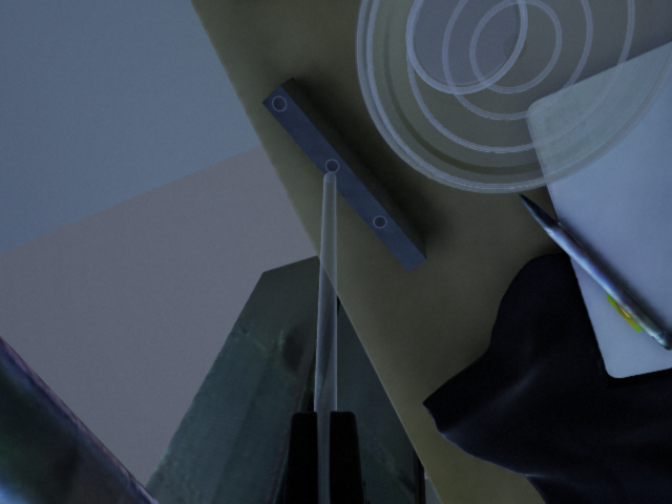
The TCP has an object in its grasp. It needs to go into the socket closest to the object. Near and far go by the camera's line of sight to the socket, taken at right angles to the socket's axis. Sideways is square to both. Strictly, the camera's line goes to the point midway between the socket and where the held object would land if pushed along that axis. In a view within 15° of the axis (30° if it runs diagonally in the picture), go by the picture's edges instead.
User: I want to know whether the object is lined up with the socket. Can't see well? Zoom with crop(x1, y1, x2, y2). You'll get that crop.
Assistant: crop(290, 110, 400, 220)
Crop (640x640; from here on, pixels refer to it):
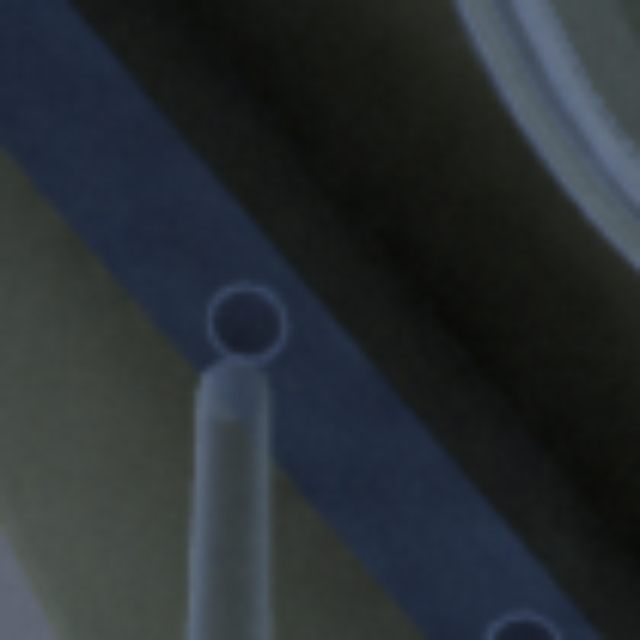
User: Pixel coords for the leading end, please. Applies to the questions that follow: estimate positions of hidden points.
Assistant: [234, 390]
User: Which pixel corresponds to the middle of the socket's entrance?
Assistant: [247, 323]
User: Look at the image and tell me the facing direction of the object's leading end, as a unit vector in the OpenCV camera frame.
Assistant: [0.00, -0.62, 0.78]
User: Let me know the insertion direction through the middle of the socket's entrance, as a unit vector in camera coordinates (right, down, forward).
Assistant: [0.13, -0.48, 0.87]
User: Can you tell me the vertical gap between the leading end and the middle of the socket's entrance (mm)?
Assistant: 32.0
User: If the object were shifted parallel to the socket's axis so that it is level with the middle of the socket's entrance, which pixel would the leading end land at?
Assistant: [281, 279]
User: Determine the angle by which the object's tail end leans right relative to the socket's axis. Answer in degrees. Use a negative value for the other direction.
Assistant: 11
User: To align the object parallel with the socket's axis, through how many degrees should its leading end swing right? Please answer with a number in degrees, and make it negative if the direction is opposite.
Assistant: 11
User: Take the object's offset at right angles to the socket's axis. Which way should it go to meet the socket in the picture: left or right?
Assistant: Left
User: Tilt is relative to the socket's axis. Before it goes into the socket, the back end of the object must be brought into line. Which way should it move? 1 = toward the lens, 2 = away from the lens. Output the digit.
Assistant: 1
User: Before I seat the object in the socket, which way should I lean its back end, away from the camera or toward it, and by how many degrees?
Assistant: Toward the camera, by 6 degrees.
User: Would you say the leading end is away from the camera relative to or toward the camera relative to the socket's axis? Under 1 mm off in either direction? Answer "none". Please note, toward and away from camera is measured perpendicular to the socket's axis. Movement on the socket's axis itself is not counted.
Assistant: Toward
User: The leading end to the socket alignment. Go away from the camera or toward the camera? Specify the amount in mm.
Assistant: 5.4 mm away
